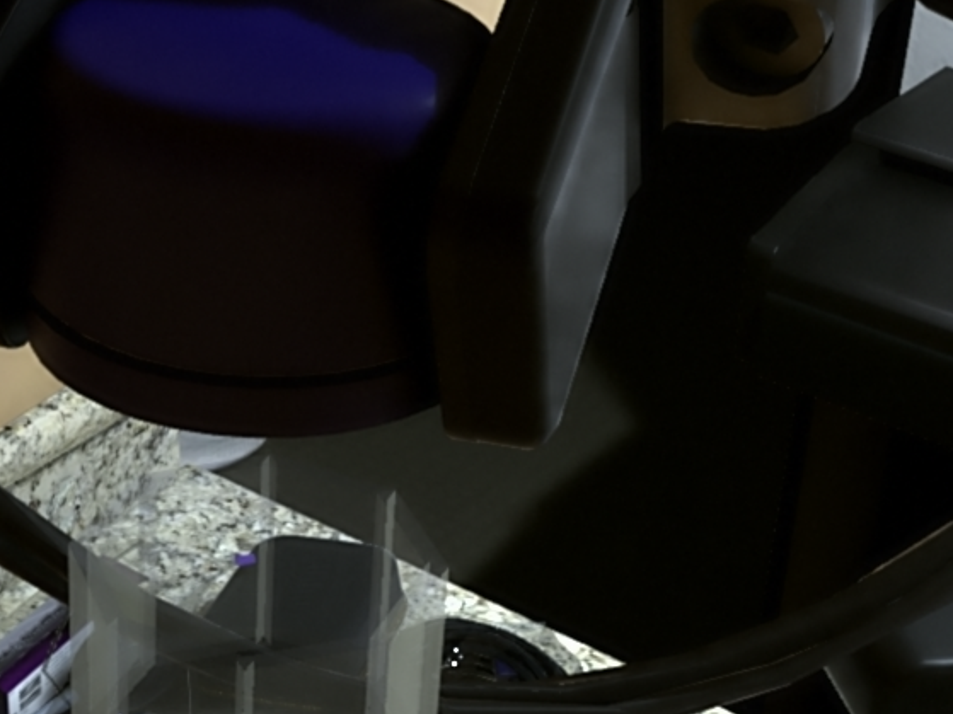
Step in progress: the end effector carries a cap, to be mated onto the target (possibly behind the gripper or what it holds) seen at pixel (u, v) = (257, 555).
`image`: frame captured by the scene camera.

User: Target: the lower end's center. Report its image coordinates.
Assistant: (262, 317)
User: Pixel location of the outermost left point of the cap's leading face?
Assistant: (24, 311)
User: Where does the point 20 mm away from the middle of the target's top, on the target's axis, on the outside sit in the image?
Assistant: (265, 296)
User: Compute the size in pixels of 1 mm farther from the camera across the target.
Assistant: 8.4
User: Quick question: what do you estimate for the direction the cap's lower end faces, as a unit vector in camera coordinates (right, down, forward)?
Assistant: [-0.02, 0.87, 0.49]
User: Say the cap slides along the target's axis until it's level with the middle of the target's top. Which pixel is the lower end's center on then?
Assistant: (255, 538)
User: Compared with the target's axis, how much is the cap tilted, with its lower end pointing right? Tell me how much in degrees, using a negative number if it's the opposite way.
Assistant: 0
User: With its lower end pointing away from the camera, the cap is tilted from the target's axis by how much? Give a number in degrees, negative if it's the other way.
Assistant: -1
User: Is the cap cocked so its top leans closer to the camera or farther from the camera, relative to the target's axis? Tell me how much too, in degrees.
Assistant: Farther, 1°
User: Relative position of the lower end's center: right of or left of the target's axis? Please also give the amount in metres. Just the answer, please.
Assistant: 0.000 m
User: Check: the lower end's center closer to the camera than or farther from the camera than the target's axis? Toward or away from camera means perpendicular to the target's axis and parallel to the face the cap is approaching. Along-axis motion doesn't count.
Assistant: Farther
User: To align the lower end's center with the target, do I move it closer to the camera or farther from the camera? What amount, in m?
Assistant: Closer, 0.002 m
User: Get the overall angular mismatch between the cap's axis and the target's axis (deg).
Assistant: 1°
